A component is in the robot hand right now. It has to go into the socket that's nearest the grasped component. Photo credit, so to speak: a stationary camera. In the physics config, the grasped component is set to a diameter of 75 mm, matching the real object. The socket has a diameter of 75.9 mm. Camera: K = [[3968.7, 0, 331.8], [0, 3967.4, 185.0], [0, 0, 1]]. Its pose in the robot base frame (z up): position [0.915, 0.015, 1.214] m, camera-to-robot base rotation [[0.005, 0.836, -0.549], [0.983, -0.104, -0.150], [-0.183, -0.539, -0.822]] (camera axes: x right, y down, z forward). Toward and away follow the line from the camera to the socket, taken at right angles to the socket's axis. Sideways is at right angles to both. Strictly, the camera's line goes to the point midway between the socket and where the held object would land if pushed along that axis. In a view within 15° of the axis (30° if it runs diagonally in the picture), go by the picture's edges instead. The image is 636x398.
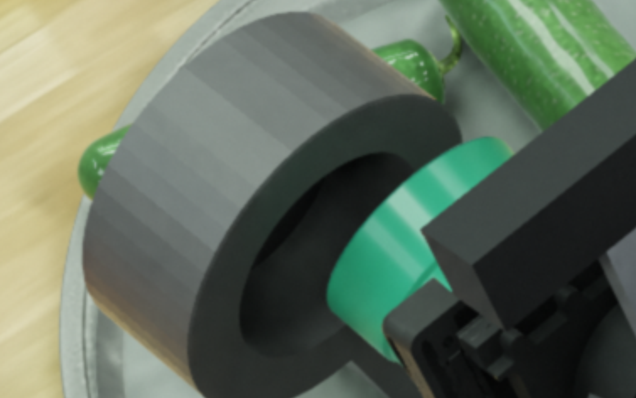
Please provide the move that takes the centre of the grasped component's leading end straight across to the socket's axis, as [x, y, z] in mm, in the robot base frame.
[17.4, -18.3, -0.4]

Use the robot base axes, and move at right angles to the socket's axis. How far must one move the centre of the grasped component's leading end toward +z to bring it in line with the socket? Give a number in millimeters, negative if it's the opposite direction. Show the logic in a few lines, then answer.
Move toward the bottom of the picture ≈ 24.2 mm, along [0.66, -0.69, -0.31]
Move away from the viewer ≈ -7.4 mm, along [-0.21, 0.22, -0.95]
z: 24.2 × -0.31 + -7.4 × -0.95 = -0.5 mm
So: -0.5

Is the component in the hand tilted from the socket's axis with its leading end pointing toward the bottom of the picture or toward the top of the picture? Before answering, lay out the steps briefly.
Leading end at [417, 225]
10 mm back along its center line: [438, 247]
If it were straight, that would be at [439, 242]
The difference has a component of 4.1 px toward the bottom of the picture
At about 3.24 px/mm, that's 4.1 / 3.24 = 1.3 mm
Its rear end leans asin(1.3 / 10) = 7° that way, so its leading end points toward the top of the picture
So: up

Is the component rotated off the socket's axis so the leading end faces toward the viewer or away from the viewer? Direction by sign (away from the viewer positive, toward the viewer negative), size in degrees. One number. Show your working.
If it were straight, the component would be seen about 61° from end-on
It's seen about 70° from end-on
Its rear end leans 70 - 61 = 9° away from the viewer, so its leading end points toward the viewer
So: -9

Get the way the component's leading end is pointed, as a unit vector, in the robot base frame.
[-0.76, -0.62, 0.19]

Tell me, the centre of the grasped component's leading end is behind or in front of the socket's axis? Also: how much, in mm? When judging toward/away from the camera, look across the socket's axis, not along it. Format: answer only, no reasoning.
7.4 mm behind

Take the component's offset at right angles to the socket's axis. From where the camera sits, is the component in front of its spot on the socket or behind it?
behind
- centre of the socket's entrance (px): [330, 256]
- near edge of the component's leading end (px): [383, 200]
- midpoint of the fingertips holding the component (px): [513, 336]
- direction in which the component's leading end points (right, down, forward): [-0.65, -0.67, 0.36]
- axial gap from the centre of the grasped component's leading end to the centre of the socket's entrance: 13.4 mm
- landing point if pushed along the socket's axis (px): [387, 202]
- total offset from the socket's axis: 25.3 mm
